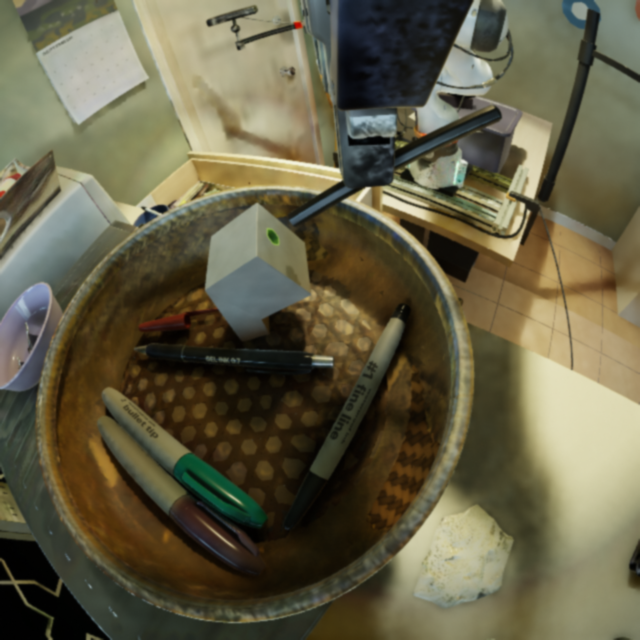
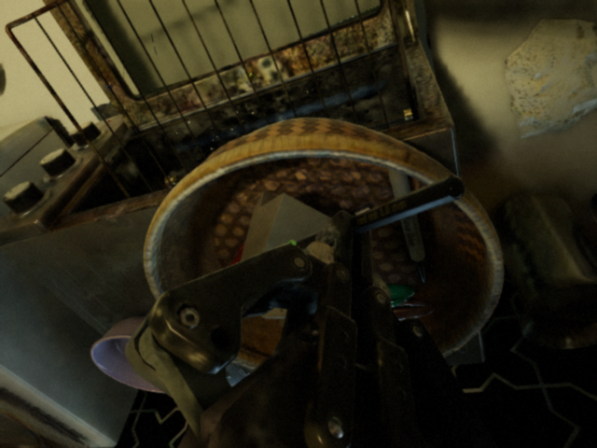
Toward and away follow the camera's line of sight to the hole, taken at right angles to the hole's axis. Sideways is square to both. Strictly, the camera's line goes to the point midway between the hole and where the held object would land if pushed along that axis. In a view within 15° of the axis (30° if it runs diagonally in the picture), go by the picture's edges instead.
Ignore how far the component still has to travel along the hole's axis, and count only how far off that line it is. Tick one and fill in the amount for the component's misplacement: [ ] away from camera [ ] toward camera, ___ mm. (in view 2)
Toward camera, 2 mm

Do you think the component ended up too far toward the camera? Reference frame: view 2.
Yes
